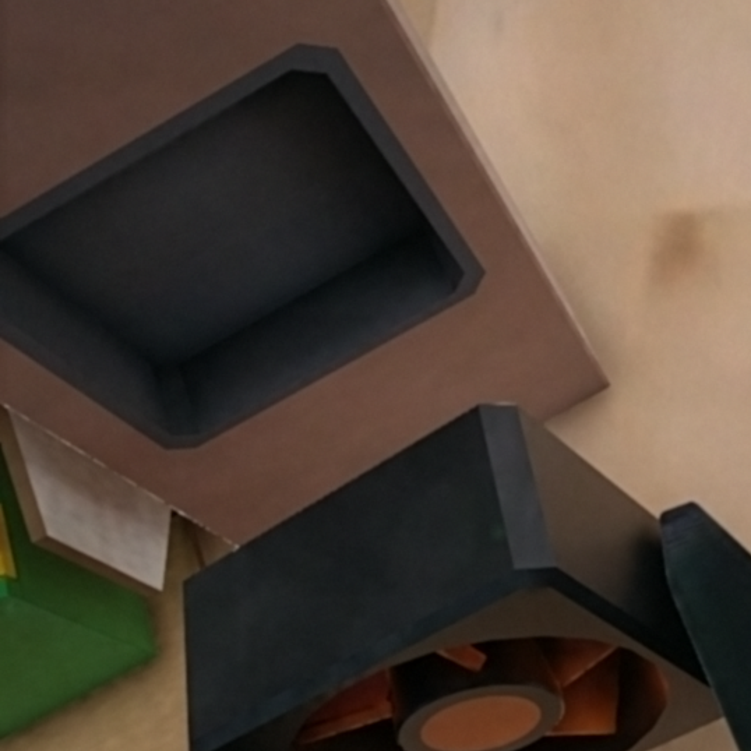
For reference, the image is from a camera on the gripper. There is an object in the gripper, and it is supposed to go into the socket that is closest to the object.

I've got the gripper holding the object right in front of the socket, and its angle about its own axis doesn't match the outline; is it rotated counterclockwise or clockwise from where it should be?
It's rotated 13° counterclockwise from where it should be.
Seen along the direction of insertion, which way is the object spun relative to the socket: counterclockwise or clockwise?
It's spun counterclockwise.
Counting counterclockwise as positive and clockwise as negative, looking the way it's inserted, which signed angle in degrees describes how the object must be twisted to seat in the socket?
-13°
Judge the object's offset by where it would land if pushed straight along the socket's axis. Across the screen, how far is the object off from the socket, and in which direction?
11 mm to the right
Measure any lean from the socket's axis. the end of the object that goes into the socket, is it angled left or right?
right
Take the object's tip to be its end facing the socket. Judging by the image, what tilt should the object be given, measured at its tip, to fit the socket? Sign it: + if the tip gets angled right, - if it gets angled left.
-10°
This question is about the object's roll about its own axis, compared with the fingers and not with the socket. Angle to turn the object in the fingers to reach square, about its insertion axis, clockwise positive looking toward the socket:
+10°
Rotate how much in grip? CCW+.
-10°
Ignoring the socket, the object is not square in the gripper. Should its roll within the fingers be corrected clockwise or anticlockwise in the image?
Clockwise
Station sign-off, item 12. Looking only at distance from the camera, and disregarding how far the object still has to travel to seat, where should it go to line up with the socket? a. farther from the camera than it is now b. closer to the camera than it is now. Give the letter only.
b
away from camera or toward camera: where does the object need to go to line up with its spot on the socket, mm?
toward camera, 11 mm
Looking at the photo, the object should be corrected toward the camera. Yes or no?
Yes
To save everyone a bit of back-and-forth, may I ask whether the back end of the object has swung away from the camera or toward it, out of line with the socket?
Toward
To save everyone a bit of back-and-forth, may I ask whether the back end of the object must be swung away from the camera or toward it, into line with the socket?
Away
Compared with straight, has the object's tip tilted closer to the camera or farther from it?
Farther from the camera.
